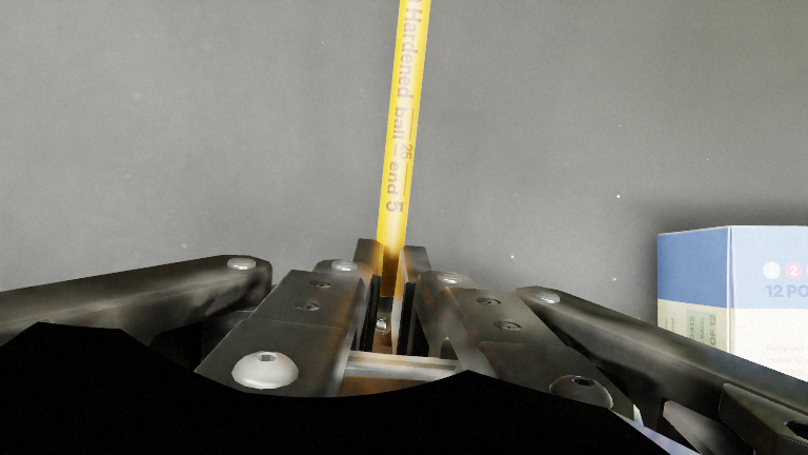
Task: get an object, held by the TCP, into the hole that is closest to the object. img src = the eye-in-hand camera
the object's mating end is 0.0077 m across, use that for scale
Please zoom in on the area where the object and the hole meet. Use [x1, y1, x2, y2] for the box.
[300, 220, 430, 350]
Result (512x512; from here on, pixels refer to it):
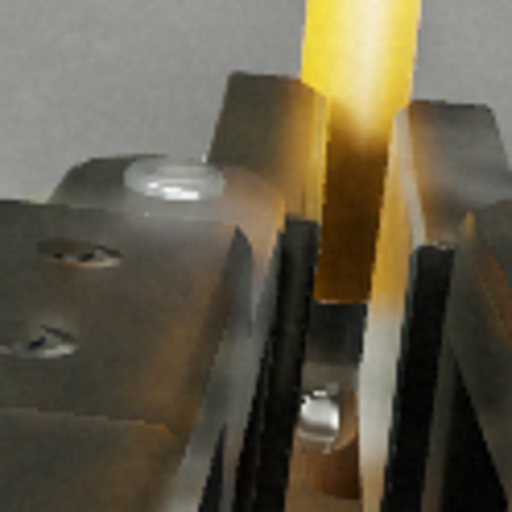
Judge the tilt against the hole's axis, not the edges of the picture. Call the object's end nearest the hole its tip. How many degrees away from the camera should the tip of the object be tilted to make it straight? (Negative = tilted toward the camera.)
11.7°
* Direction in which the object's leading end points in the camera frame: [-0.10, 0.98, 0.16]
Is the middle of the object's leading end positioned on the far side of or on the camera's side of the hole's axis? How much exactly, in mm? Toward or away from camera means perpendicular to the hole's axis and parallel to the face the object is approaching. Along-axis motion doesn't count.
1 mm to the far side
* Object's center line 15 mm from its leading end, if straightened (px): [301, 252]
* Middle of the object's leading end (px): [318, 442]
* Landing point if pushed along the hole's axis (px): [320, 461]
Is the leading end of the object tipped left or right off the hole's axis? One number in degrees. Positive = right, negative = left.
-10.4
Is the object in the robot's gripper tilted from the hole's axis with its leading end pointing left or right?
Left
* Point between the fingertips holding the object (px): [340, 223]
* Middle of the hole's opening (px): [367, 461]
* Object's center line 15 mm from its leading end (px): [339, 236]
